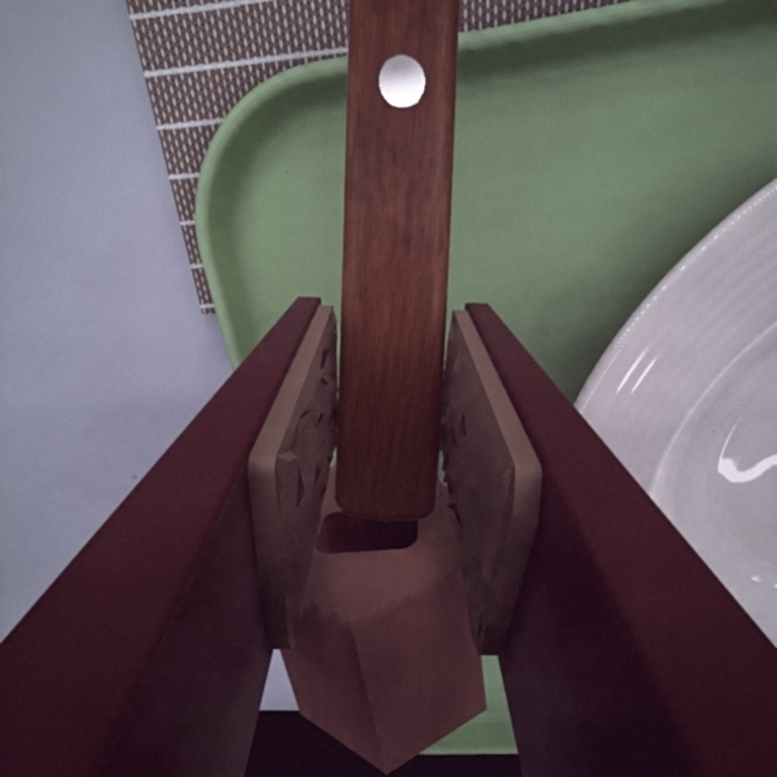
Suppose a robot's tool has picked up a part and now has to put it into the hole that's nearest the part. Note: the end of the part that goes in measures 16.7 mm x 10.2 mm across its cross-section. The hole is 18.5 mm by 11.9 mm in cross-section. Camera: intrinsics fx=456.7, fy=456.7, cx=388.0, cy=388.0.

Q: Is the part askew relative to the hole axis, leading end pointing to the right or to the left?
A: Left
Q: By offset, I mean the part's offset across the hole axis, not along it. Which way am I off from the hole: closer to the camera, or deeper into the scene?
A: Closer to the camera.
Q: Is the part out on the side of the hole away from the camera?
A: No
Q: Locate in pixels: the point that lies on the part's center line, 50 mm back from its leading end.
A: (397, 196)
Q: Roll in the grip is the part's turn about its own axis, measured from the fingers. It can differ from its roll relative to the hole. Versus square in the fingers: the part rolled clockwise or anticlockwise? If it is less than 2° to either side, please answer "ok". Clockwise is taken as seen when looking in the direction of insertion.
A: ok
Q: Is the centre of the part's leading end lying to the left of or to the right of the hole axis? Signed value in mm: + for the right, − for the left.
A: 3.7
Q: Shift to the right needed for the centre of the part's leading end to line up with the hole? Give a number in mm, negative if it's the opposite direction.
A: -3.7
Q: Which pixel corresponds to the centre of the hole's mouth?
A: (368, 528)
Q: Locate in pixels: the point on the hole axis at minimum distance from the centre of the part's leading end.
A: (362, 500)
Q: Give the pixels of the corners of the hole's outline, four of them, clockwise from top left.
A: (326, 512), (418, 505), (417, 548), (312, 554)
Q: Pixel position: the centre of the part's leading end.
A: (386, 511)
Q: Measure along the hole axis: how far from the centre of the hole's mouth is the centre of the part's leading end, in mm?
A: 6.2 mm
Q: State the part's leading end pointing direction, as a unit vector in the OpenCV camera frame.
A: [-0.03, 0.97, 0.25]
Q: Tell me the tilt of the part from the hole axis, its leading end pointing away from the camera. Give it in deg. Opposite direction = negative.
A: -5
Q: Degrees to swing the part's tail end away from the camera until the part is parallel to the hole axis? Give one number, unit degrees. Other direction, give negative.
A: -5
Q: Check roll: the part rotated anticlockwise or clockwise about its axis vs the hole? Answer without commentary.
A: Anticlockwise
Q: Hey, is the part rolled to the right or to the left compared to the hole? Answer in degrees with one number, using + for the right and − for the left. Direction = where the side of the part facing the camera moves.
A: 4
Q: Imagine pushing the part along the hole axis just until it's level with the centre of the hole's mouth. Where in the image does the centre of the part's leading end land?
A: (391, 541)
